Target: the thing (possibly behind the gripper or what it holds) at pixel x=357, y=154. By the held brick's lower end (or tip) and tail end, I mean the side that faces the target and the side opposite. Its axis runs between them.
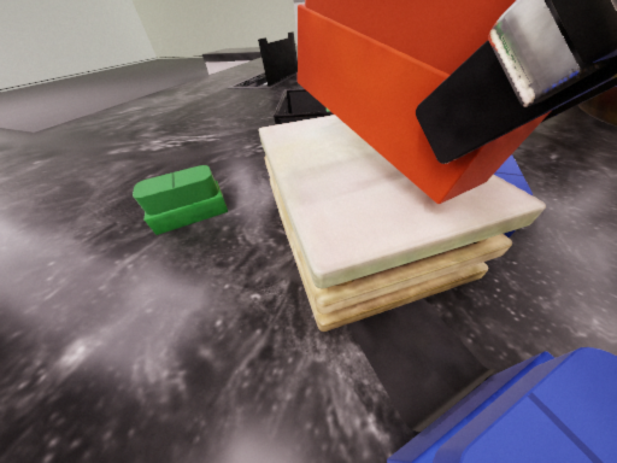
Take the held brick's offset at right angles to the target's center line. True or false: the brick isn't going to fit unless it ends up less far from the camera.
False
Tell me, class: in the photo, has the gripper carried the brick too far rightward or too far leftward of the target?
It has carried it too far rightward.
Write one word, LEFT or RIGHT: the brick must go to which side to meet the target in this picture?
LEFT
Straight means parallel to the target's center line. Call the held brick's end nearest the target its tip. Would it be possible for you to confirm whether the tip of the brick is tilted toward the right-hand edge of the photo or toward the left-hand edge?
It is tilted toward the left-hand edge.
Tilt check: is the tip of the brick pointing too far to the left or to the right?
left
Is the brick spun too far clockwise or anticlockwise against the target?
anticlockwise
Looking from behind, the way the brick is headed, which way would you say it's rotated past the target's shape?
Counterclockwise.
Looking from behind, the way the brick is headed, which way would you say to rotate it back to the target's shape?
Clockwise.
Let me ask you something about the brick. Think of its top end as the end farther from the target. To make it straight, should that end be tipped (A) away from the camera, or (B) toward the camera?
A
